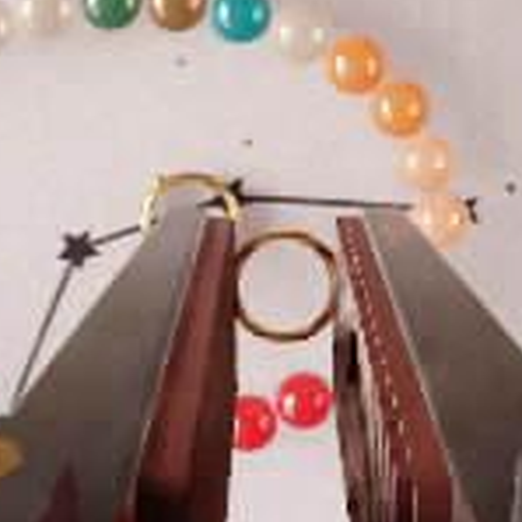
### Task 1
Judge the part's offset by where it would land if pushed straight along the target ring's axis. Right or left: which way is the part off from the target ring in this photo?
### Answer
It's off to the right.
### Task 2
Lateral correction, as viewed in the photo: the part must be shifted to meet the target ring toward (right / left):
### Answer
Left
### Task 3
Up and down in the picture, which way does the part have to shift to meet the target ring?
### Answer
Up
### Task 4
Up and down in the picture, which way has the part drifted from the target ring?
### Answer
Down
